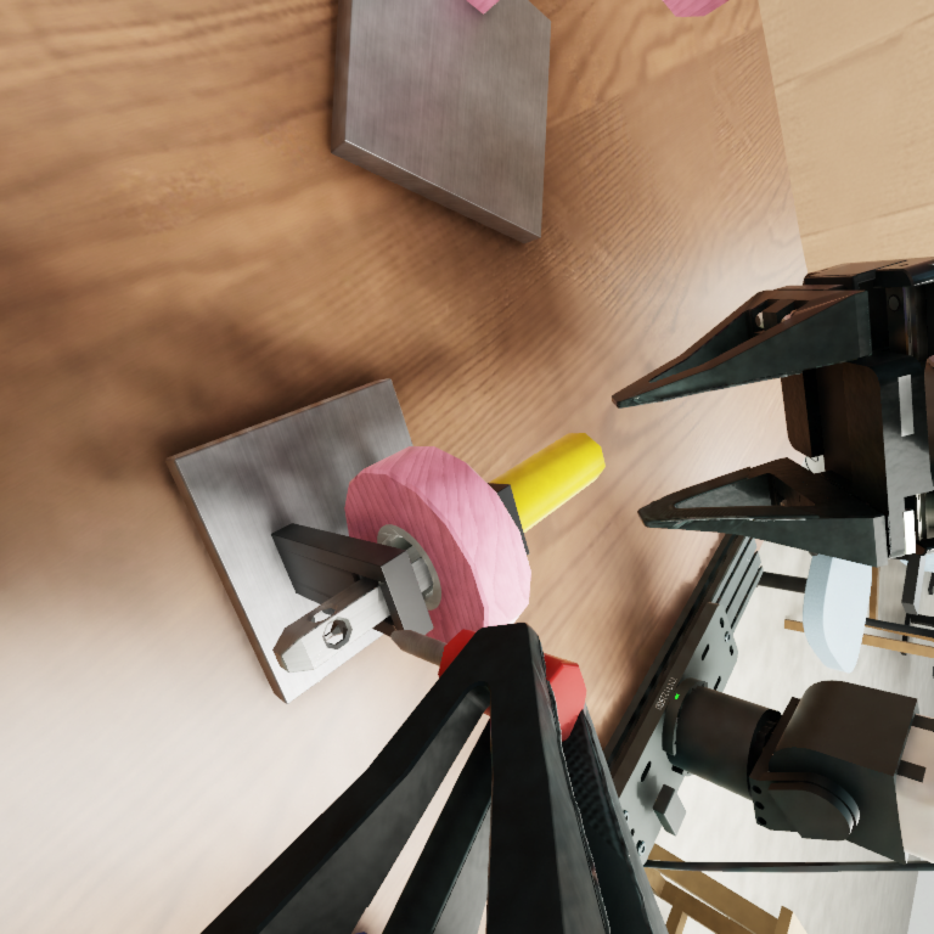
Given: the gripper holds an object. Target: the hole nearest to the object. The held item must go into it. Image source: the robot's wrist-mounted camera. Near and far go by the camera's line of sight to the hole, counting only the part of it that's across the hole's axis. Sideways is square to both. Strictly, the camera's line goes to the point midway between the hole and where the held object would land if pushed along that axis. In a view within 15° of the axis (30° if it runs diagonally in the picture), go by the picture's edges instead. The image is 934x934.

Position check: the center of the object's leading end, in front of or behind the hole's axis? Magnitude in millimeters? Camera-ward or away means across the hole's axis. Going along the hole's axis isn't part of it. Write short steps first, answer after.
Leading end at (393, 635), hole at (337, 633)
Gap along the axis ≈ 18.9 mm
Pushed straight in, it lands at (358, 619)
Its miss has a component of 11.8 px away from the viewer
Scale that way ≈ 2.85 px/mm
Offset = 11.8 / 2.85 = 4.1 mm
Answer: Behind, 4.1 mm

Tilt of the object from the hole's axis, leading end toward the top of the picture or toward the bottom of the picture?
Down
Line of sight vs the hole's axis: 33°
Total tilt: 2°
